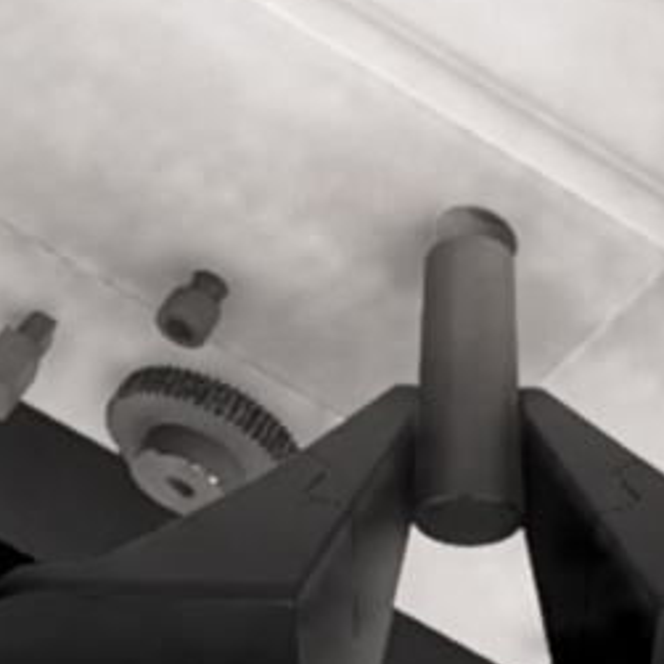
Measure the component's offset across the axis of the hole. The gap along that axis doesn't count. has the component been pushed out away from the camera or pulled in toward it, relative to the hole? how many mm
pulled in toward the camera, 11.6 mm
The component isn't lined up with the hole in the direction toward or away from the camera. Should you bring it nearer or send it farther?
Farther
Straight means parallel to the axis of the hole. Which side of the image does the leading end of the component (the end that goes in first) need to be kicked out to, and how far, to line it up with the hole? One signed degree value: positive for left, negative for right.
-17°
